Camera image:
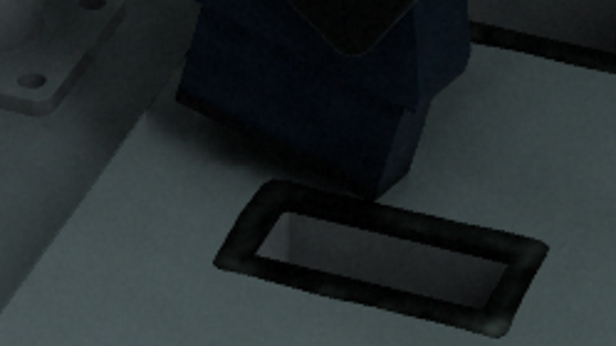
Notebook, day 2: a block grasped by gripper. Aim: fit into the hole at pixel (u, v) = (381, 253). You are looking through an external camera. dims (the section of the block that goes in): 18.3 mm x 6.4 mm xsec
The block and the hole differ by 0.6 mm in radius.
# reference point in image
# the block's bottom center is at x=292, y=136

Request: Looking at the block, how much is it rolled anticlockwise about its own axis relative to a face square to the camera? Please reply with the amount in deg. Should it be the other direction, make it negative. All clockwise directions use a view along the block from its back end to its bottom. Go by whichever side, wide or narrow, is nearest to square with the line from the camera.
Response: -19.3
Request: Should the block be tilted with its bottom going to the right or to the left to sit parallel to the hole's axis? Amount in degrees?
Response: right, 14.8°
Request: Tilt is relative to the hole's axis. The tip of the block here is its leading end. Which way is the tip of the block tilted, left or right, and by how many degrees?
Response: Left, 14.8 degrees
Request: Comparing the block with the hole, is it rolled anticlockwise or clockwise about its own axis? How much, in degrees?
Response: clockwise, 7.2°
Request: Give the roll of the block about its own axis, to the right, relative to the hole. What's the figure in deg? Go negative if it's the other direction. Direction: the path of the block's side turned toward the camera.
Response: -7.2
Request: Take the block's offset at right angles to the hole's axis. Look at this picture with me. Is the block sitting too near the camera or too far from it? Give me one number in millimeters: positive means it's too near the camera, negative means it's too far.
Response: -11 mm
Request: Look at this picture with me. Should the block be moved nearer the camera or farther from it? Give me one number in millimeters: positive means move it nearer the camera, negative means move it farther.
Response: +11 mm
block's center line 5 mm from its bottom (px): x=307, y=84
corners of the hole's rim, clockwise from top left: x=283, y=198, x=515, y=254, x=483, y=310, x=247, y=253
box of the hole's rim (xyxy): [247, 198, 515, 310]
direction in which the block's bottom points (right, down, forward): [-0.32, 0.80, 0.51]
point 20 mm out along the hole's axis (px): x=383, y=45
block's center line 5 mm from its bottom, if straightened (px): x=291, y=85
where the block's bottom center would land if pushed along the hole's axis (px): x=292, y=168
